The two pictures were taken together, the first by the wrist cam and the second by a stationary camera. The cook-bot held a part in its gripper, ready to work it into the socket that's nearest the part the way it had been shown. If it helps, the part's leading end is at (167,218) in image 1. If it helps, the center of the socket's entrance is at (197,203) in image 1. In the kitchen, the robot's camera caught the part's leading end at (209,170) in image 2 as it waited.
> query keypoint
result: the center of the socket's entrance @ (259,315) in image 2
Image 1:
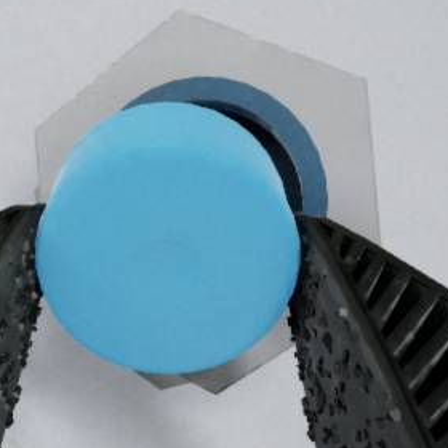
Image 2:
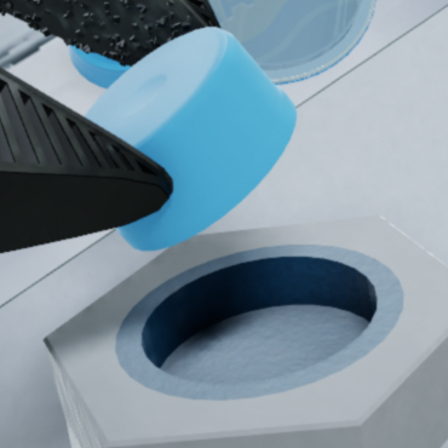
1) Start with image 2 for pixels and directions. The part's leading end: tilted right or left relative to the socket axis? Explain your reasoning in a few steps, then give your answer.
Leading end at (209,170)
10 mm back along its center line: (168,124)
If it were straight, that would be at (196,111)
The difference has a component of 29.9 px left
At about 6.62 px/mm, that's 29.9 / 6.62 = 4.5 mm
Its tail end leans asin(4.5 / 10) = 27° that way, so its leading end points right
Final answer: right
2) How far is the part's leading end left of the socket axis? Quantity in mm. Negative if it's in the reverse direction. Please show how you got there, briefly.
Leading end at (209,170), socket at (259,315)
Gap along the axis ≈ 26.4 mm
Pushed straight in, it lands at (241,315)
Its miss has a component of 17.7 px left
Scale that way ≈ 6.18 px/mm
Offset = 17.7 / 6.18 = 2.9 mm
Final answer: +2.9
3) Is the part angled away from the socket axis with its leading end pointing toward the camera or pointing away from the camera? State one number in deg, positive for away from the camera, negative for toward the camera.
+2
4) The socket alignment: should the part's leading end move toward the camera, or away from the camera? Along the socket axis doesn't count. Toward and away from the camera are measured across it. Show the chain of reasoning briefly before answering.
Leading end at (209,170), socket at (259,315)
Gap along the axis ≈ 26.4 mm
Pushed straight in, it lands at (241,315)
Its miss has a component of 3.4 px away from the camera
Scale that way ≈ 3.05 px/mm
Offset = 3.4 / 3.05 = 1.1 mm
Final answer: toward
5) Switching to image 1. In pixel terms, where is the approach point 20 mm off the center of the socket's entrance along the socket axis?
(176,199)
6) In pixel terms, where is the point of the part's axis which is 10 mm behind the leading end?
(166,250)
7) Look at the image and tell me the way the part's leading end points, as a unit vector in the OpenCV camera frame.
[0.03, -0.46, 0.89]
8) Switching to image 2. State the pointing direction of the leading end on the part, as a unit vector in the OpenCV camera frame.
[0.58, 0.69, 0.43]
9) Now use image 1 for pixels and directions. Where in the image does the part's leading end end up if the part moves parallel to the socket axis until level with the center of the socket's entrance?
(196,219)
